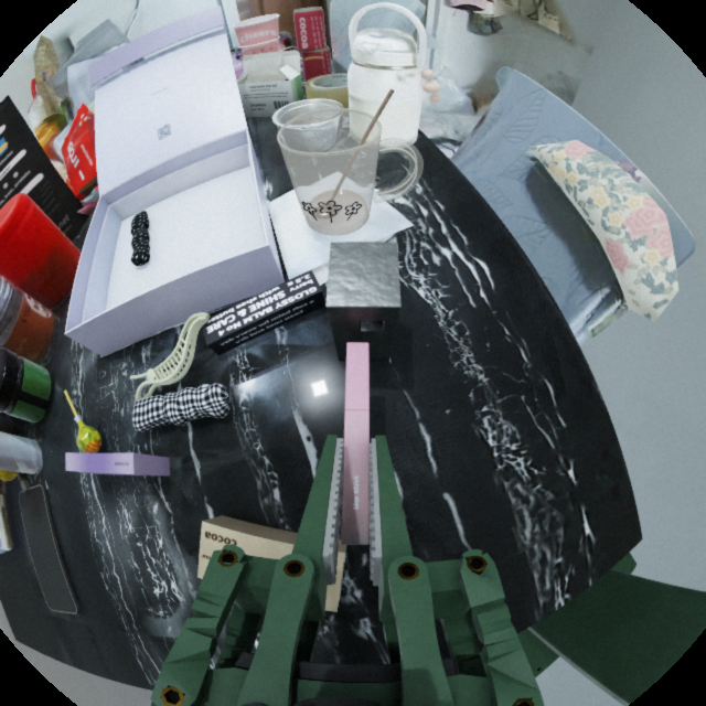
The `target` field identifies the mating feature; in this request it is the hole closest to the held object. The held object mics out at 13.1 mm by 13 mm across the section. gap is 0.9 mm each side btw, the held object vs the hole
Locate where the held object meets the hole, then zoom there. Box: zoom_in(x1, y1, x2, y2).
zoom_in(300, 310, 450, 460)
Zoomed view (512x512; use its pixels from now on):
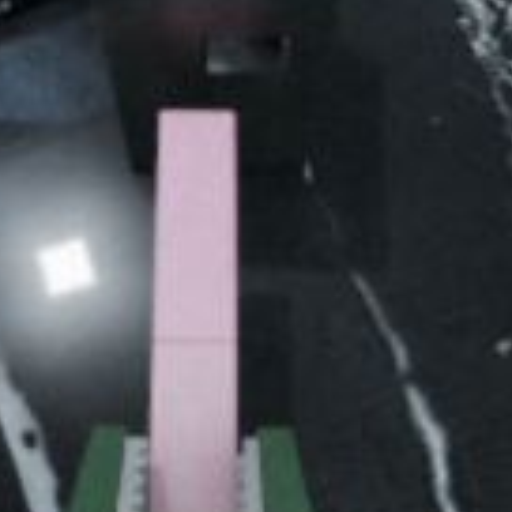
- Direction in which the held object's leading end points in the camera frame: [0.02, -0.85, 0.52]
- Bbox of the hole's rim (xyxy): [202, 36, 288, 72]
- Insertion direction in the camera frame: [0.02, -0.93, 0.35]
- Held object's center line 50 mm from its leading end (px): (193, 399)
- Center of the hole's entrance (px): (244, 55)
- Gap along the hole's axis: 12.5 mm
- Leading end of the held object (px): (196, 129)

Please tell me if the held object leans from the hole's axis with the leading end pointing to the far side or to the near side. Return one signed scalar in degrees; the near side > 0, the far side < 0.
-10

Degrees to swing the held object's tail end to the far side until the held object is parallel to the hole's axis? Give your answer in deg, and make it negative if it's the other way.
10
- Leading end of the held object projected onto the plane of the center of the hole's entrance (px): (197, 65)

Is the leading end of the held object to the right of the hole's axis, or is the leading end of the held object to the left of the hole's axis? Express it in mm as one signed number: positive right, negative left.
-8.4

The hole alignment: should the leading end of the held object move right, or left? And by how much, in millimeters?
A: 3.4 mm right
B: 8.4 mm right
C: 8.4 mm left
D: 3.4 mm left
B
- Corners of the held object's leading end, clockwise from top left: (159, 108), (235, 109), (232, 148), (160, 147)

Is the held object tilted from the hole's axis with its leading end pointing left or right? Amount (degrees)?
Left, 1°

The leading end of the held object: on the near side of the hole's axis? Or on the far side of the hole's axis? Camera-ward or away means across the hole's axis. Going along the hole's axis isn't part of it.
Far side

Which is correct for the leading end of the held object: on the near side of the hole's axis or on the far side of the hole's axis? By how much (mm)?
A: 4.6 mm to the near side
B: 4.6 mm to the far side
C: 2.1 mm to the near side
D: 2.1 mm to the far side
B
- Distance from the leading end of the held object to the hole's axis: 9.6 mm
